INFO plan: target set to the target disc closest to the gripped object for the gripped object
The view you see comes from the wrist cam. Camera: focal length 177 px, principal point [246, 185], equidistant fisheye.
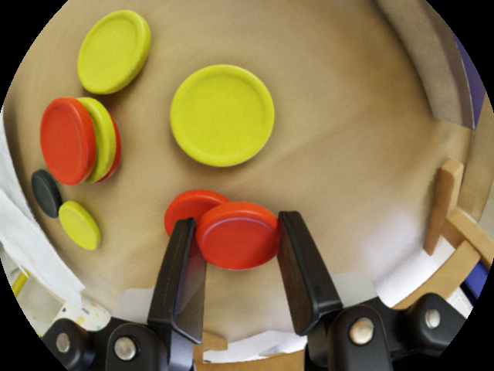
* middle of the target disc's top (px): [201, 230]
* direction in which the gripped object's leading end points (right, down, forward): [-0.07, -0.49, 0.87]
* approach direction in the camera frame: [-0.07, -0.45, 0.89]
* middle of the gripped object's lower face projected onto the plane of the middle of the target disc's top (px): [238, 230]
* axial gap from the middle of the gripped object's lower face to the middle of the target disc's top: 3.1 mm
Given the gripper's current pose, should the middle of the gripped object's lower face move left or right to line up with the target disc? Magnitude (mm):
left, 14.3 mm
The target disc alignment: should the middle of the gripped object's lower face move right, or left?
left
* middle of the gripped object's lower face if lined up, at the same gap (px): [200, 236]
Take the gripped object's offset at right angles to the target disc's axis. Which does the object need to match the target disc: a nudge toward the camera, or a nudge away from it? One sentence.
It needs a nudge away from the camera.
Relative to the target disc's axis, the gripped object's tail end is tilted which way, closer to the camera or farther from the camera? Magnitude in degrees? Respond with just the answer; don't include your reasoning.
farther, 3°
